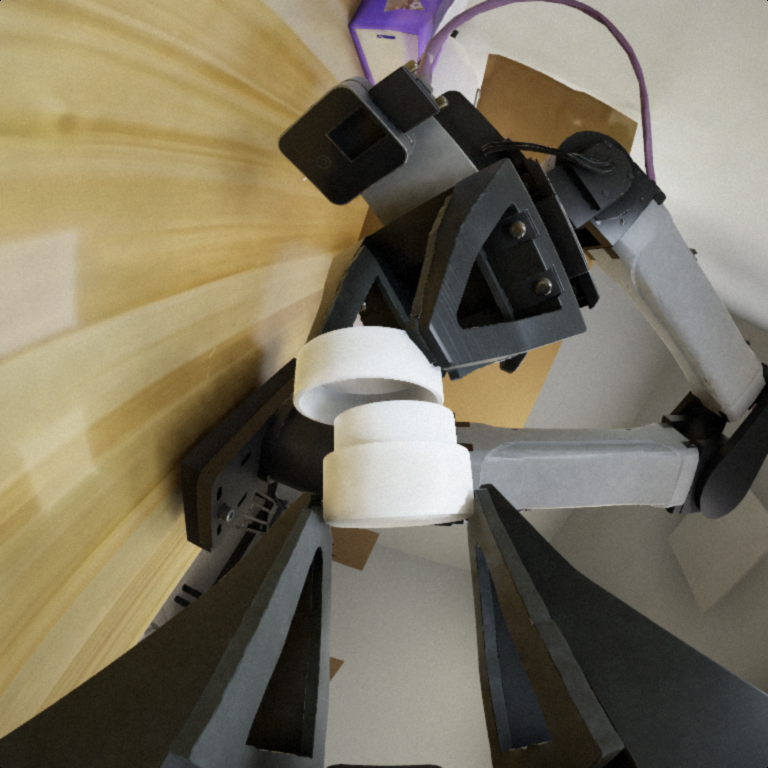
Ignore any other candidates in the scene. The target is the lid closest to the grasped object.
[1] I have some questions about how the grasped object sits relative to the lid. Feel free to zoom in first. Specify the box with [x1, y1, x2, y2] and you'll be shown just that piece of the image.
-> [200, 280, 520, 600]
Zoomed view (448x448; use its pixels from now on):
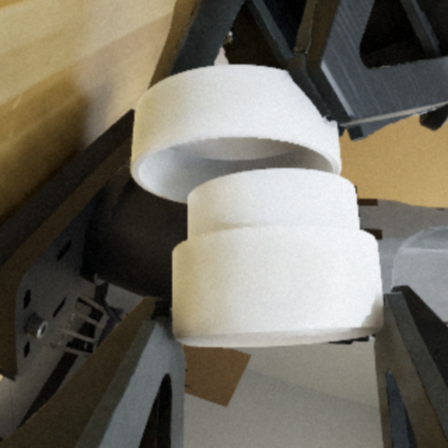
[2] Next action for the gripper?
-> Move the grasped object 5.8 mm left and 7.4 mm closer to the camera. Then slide it straight in.
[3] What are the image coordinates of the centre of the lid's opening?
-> [235, 177]
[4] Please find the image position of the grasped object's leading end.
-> [271, 199]
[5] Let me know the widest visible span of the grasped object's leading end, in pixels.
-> 168 px
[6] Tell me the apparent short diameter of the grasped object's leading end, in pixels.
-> 54 px
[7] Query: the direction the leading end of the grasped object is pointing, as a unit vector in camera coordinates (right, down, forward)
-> [-0.05, -0.91, 0.41]
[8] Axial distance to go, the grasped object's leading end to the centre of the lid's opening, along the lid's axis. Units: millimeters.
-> 1.5 mm
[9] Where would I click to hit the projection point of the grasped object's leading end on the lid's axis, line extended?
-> [236, 186]
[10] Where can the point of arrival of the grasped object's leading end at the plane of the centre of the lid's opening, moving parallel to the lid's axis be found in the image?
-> [271, 191]
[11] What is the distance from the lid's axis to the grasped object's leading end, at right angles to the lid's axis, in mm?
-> 9.4 mm
